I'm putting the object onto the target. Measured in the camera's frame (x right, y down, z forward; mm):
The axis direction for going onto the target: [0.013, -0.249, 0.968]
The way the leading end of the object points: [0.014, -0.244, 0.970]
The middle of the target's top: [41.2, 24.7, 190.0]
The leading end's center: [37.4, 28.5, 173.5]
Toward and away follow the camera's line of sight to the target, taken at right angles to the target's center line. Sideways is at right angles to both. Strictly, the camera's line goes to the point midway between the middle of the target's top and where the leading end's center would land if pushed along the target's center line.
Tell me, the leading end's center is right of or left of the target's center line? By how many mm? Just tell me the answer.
left, 2.9 mm
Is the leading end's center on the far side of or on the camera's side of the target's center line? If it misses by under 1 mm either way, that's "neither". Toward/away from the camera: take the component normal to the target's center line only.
camera's side
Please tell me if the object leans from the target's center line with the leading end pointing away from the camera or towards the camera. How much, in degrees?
0°
